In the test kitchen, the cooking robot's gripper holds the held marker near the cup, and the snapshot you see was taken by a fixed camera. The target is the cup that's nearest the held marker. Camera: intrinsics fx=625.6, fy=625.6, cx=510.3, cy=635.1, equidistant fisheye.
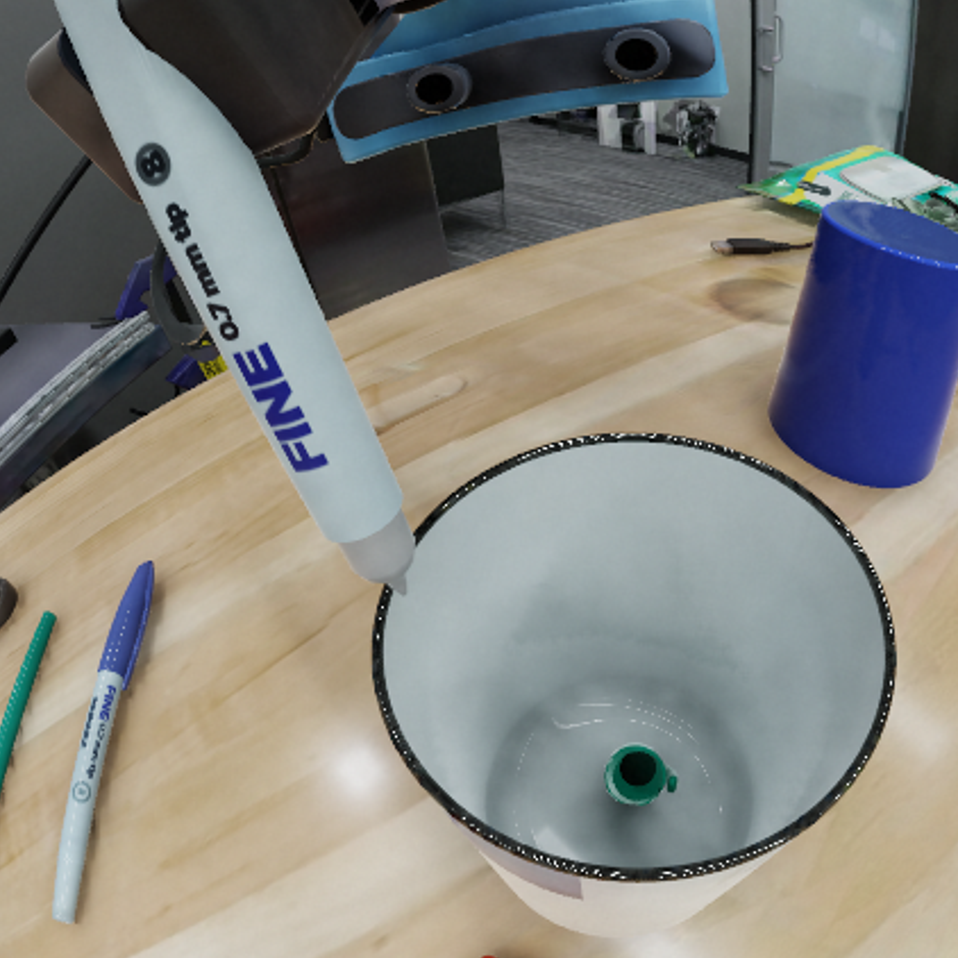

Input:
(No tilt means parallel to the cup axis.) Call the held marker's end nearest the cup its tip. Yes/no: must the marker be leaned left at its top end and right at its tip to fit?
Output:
no
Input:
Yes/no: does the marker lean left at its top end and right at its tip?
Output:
yes
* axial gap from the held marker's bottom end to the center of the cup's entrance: 5.2 mm
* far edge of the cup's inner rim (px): [584, 440]
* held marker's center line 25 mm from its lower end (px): [324, 441]
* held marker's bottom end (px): [404, 593]
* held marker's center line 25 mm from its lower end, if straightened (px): [344, 448]
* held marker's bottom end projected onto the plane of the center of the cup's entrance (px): [414, 616]
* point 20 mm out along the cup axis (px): [645, 496]
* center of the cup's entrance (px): [639, 604]
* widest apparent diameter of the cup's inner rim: 506 px
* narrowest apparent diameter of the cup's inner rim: 424 px
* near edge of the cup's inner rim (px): [711, 863]
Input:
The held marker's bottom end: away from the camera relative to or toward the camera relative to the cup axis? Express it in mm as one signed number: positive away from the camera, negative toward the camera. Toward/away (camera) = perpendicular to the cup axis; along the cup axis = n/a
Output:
+4.8
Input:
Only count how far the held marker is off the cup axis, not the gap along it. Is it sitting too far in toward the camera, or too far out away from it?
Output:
Too far out away from it
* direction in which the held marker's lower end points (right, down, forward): [0.23, 0.61, 0.76]
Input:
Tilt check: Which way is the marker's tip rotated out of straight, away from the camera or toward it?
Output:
The tip is rotated 6° toward the camera.
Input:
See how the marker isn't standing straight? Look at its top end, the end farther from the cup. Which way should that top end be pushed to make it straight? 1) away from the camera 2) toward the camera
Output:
2
